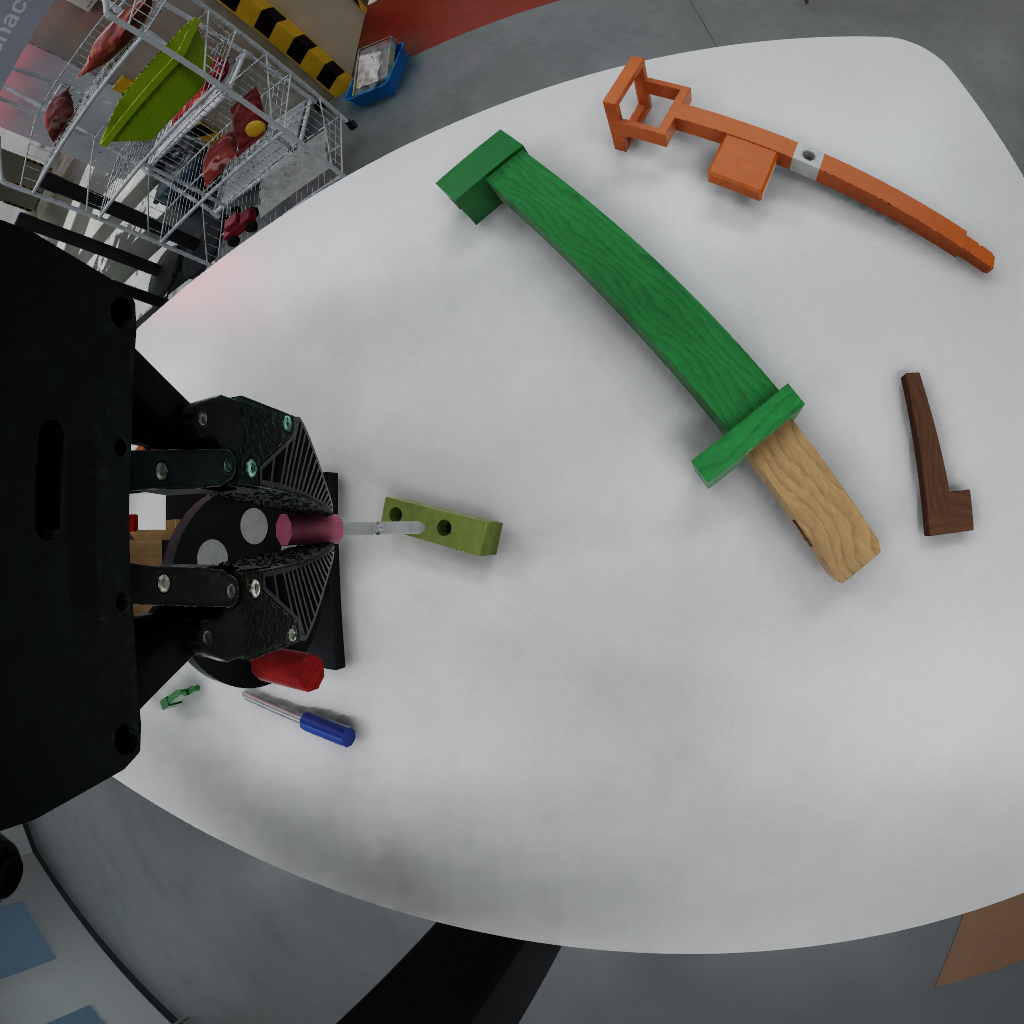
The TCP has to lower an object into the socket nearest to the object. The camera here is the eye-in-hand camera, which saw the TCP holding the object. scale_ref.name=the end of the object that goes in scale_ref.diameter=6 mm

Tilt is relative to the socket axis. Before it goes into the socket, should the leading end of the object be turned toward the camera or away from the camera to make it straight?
away

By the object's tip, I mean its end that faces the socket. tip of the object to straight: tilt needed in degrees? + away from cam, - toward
+10°

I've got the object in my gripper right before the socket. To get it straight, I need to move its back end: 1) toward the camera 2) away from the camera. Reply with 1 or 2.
1
